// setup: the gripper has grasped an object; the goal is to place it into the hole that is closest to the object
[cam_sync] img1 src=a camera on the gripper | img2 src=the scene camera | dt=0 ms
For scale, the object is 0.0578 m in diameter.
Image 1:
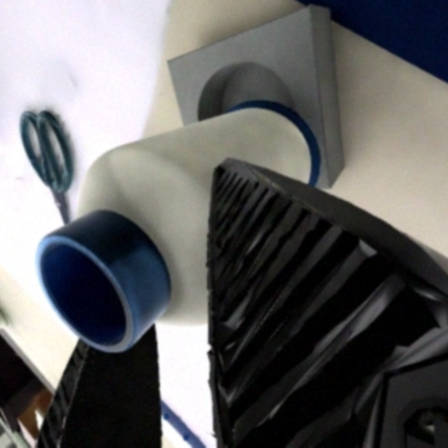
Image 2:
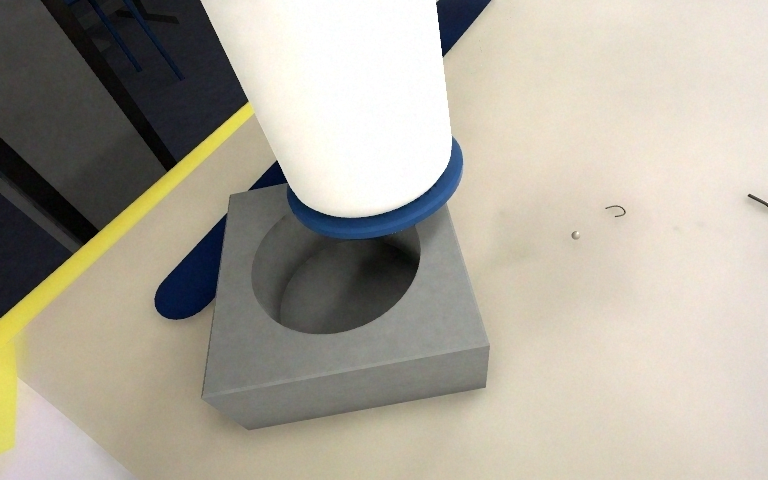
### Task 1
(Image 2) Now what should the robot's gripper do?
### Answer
Swing the object's back end 6 degrees toward the camera, pivoting on its leading end. Shift the object 21 mm left and 12 mm toward the camera. Then guide it straight in.
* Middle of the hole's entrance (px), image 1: (242, 120)
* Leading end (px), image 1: (258, 161)
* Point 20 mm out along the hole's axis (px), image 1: (224, 128)
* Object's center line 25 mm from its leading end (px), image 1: (239, 175)
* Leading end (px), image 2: (374, 175)
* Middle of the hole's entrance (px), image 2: (334, 254)
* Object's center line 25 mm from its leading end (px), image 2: (354, 107)
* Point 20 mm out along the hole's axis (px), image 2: (319, 216)
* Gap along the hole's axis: 19 mm
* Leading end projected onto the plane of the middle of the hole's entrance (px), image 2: (382, 212)
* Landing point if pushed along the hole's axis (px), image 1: (273, 150)
